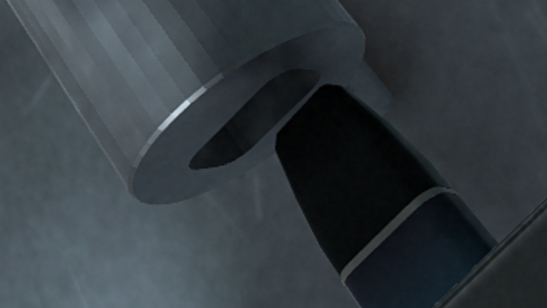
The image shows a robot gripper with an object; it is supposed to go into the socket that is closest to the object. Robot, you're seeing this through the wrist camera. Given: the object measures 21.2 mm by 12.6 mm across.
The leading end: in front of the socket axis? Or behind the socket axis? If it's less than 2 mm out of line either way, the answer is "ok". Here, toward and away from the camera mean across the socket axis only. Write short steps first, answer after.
Leading end at [305, 112], socket at [255, 120]
Gap along the axis ≈ 2.7 mm
Pushed straight in, it lands at [296, 100]
Its miss has a component of 7.3 px away from the viewer
Scale that way ≈ 1.92 px/mm
Offset = 7.3 / 1.92 = 3.8 mm
So: behind
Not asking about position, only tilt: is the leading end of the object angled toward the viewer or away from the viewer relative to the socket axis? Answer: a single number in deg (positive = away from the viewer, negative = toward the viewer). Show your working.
If it were straight, the object would be seen about 73° from end-on
It's seen about 60° from end-on
Its rear end leans 73 - 60 = 13° toward the viewer, so its leading end points away from the viewer
So: +13
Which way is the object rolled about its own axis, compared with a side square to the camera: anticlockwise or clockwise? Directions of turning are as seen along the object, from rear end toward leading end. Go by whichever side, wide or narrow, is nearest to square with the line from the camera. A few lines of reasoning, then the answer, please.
Across its leading end, its midline runs from [276, 143] to [335, 80]
Square to the camera, that would run from [269, 139] to [341, 85]
So it's rolled about 19° anticlockwise
So: anticlockwise
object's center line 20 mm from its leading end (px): [372, 201]
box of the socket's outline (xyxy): [189, 69, 320, 169]
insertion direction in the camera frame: [-0.59, -0.76, 0.28]
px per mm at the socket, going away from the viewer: 2.0
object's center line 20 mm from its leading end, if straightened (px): [376, 207]
